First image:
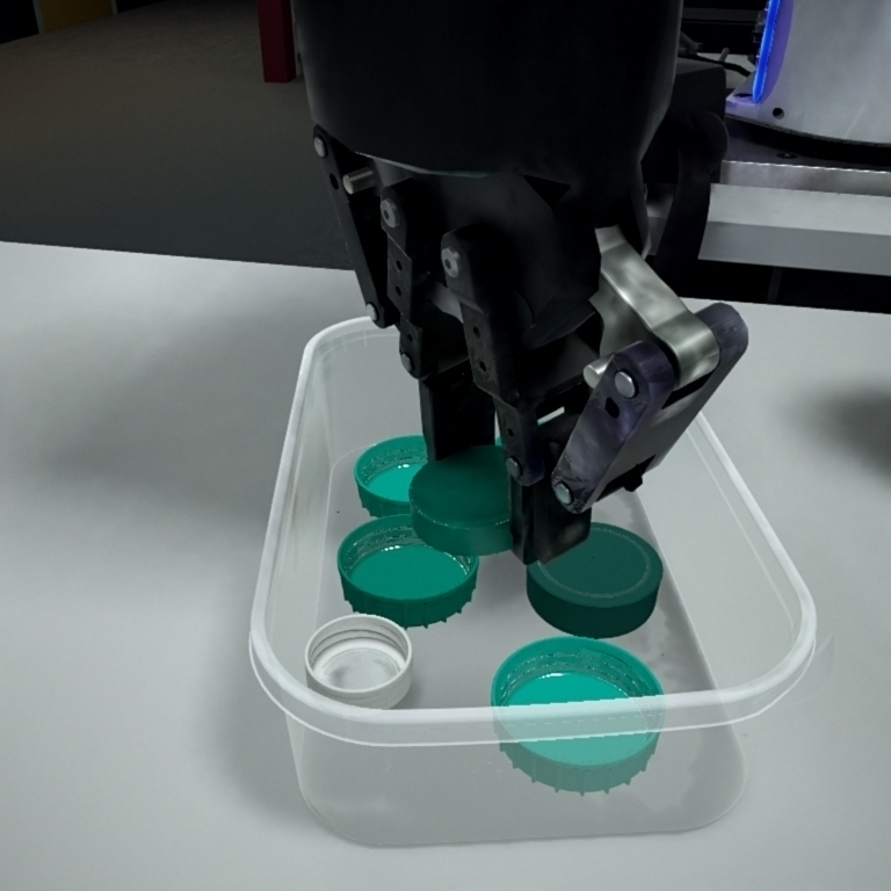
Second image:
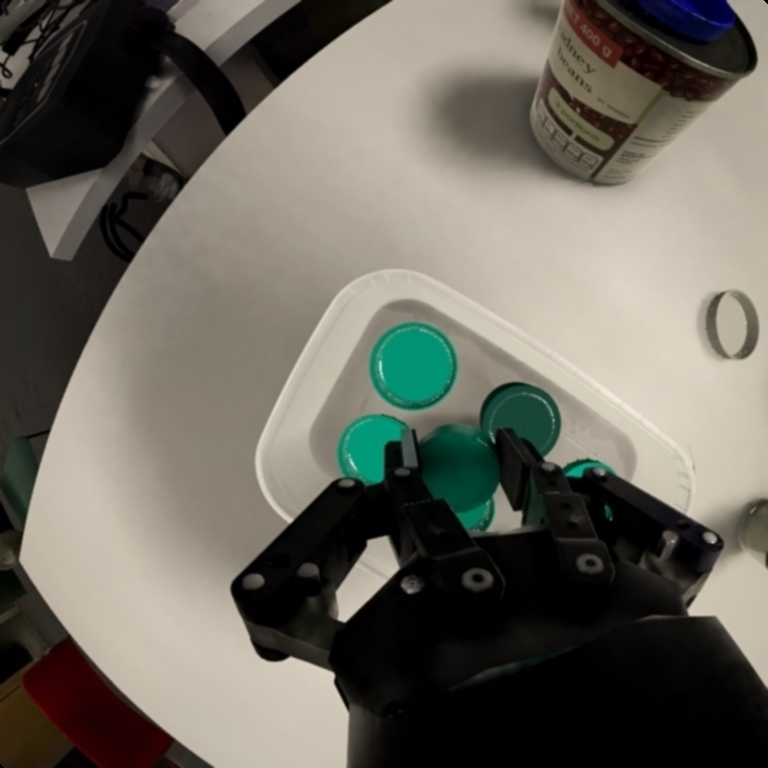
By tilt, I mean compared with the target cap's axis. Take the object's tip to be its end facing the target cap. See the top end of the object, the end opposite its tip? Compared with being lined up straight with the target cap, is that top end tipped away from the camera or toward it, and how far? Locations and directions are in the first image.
Toward the camera, 3 degrees.
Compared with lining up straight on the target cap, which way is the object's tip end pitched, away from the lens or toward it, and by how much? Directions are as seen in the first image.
Away from the lens, 3°
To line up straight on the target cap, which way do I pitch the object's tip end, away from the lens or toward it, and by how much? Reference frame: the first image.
Toward the lens, 3°
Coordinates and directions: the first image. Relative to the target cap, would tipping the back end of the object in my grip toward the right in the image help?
Yes
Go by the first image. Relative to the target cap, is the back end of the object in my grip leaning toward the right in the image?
No
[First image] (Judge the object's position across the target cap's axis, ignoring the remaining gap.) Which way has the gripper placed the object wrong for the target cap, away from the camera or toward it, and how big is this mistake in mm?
Away from the camera, 15.0 mm.
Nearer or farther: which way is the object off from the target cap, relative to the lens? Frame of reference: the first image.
Farther
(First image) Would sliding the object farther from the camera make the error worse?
Yes
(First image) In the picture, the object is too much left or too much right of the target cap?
Too much right
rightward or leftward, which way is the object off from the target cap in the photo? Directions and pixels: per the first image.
rightward
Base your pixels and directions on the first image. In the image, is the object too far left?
No
